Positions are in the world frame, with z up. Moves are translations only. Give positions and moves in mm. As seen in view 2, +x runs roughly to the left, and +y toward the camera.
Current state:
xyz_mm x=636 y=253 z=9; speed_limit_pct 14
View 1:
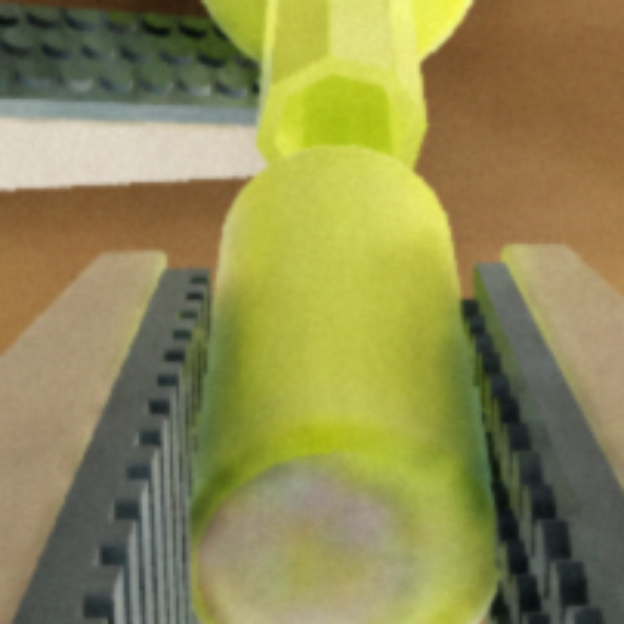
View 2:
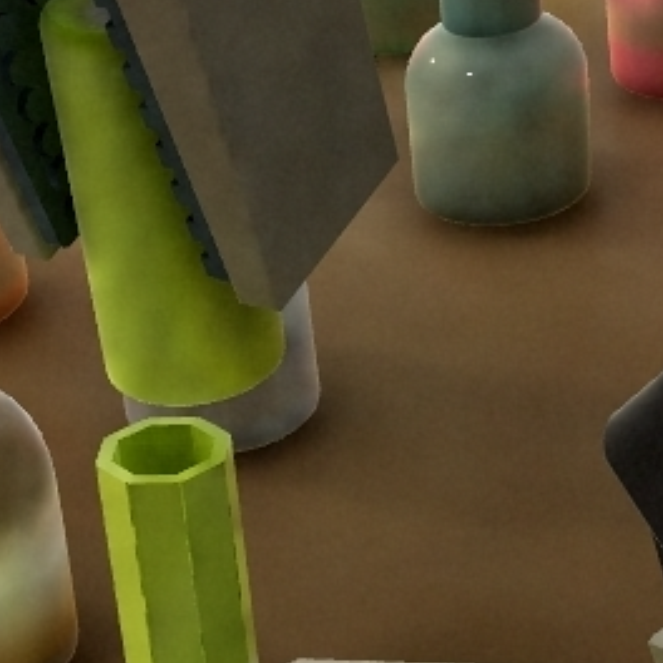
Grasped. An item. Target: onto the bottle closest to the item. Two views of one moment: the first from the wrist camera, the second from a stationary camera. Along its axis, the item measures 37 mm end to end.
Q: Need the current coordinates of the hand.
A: x=636 y=253 z=9
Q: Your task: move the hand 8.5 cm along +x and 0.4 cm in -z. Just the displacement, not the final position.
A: x=85 y=0 z=-4
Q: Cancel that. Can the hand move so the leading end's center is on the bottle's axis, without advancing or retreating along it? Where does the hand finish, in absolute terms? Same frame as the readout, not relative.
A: x=641 y=257 z=9
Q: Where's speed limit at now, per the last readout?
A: 14%
